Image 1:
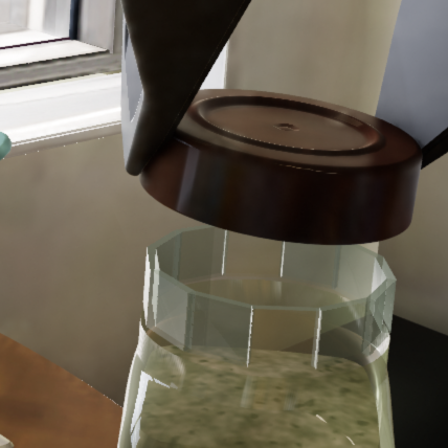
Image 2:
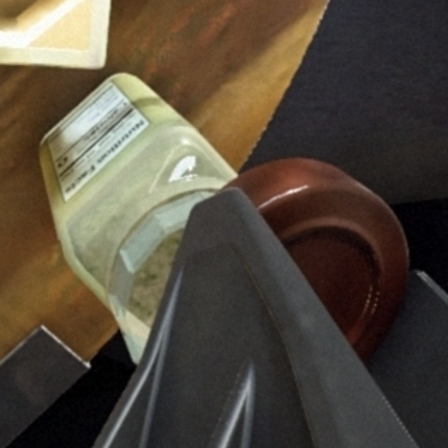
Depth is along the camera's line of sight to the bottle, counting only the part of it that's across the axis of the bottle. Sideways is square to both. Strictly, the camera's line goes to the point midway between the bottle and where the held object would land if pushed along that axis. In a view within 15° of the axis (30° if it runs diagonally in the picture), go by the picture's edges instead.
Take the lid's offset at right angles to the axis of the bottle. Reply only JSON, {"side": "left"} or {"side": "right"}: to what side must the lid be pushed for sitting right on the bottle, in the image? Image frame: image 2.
{"side": "left"}
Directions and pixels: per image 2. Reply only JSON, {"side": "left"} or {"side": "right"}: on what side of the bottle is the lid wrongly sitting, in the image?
{"side": "right"}
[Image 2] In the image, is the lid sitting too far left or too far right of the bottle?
Right
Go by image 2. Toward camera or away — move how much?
1.2 mm away from the camera.
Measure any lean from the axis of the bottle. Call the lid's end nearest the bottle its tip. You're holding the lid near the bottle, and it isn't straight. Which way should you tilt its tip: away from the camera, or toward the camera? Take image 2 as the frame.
away
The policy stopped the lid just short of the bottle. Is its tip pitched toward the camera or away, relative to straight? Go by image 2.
Its tip is pitched toward the camera.
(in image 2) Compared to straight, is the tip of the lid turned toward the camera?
Yes
